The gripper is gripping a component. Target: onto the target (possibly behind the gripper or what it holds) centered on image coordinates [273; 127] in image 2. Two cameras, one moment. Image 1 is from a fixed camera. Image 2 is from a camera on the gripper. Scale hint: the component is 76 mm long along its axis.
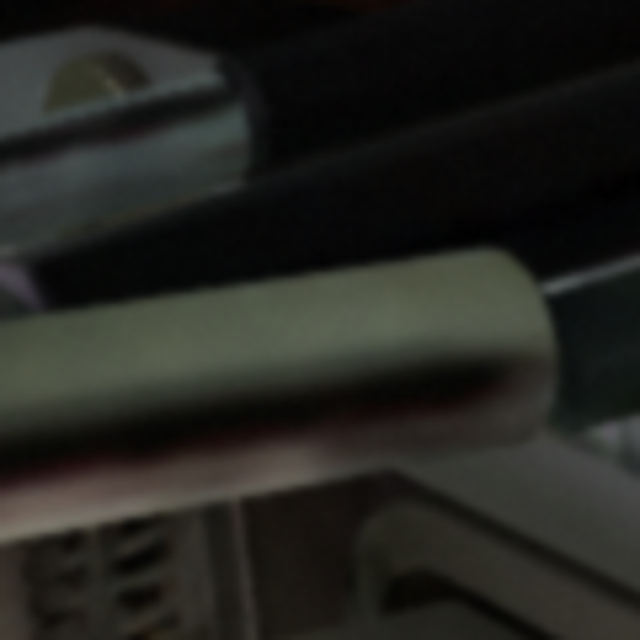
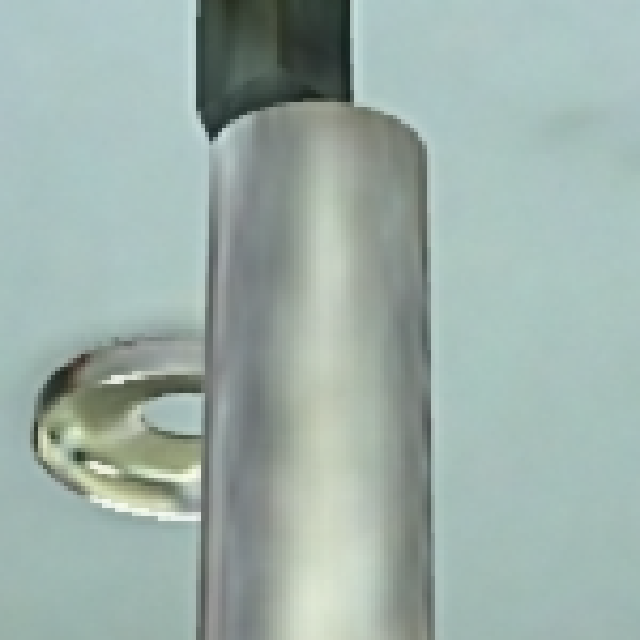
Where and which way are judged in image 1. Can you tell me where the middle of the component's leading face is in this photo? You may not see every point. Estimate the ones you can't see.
(498, 347)
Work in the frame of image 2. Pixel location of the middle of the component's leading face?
(318, 156)
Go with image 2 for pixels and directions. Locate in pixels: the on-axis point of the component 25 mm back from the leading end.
(315, 572)
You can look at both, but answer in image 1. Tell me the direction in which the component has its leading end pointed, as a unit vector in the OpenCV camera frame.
[0.92, -0.14, 0.36]
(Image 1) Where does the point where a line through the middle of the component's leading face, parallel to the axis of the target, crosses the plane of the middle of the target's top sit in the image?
(509, 343)
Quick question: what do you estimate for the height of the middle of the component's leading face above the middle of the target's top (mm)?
1 mm
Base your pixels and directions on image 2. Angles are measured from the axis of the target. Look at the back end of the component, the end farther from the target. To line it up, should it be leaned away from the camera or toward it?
Toward it
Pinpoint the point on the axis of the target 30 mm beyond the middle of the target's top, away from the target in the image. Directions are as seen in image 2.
(260, 614)
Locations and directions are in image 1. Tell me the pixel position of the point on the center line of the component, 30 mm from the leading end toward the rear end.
(57, 421)
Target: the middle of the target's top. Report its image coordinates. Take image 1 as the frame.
(539, 370)
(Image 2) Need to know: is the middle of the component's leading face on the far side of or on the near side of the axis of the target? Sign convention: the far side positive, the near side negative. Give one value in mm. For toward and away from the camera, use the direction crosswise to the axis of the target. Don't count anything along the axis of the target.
+2
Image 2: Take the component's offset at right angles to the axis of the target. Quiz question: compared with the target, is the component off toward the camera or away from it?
Away from it
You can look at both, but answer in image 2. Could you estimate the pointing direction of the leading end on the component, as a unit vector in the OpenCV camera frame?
[0.00, -0.92, 0.38]
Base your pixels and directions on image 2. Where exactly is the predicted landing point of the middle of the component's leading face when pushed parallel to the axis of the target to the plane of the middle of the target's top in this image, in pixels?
(318, 144)
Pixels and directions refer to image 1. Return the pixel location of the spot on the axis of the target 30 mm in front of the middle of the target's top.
(105, 498)
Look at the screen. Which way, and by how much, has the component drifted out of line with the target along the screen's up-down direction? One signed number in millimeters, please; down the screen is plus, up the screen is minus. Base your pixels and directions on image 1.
-2 mm
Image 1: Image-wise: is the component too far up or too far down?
Too far up
